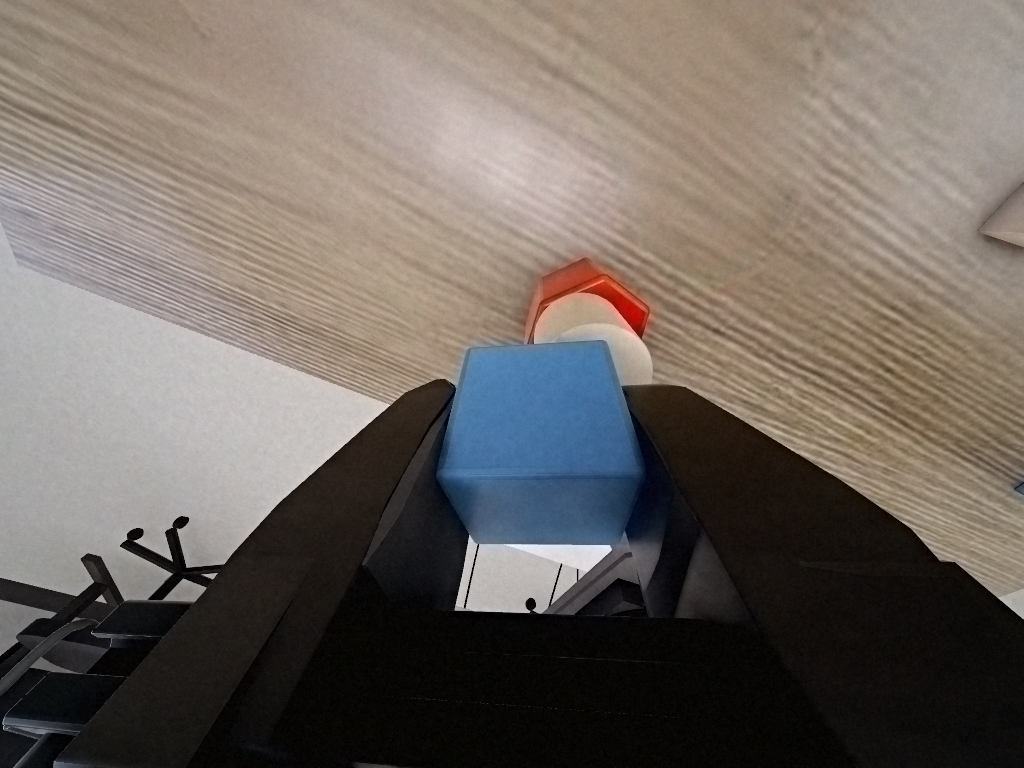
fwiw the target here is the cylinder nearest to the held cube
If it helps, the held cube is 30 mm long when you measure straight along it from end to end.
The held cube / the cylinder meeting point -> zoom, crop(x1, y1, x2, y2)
crop(320, 140, 750, 570)
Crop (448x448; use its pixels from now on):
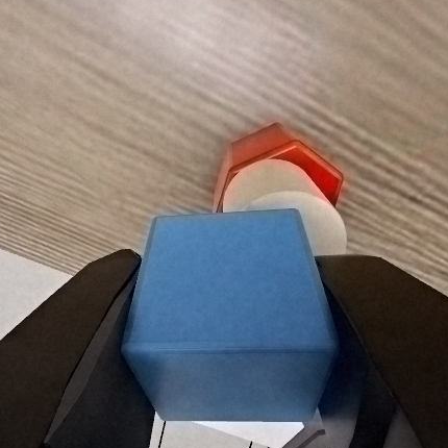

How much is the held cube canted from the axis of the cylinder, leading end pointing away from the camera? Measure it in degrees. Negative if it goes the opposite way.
-14

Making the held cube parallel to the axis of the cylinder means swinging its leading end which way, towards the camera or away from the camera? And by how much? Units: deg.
14° away

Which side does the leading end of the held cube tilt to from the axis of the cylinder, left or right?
Right

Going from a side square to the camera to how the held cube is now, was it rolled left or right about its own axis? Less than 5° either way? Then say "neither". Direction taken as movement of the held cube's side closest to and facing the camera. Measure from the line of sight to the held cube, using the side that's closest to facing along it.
neither

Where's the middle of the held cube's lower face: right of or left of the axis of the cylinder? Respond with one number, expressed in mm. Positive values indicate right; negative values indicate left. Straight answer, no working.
-13

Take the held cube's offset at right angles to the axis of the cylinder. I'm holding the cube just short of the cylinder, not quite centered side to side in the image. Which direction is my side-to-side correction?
Rightward.

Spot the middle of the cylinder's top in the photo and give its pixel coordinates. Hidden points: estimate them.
[283, 250]

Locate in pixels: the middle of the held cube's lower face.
[227, 260]

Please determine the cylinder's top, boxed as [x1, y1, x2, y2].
[222, 191, 347, 298]

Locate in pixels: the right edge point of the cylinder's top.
[348, 239]

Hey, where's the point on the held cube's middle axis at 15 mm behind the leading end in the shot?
[228, 315]

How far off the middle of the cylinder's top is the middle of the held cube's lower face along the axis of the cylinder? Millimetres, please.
4 mm

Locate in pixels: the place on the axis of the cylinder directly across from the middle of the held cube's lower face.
[286, 259]

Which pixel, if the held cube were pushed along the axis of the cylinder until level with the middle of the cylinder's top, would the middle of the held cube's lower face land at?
[227, 251]

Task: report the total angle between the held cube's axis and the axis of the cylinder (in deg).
15
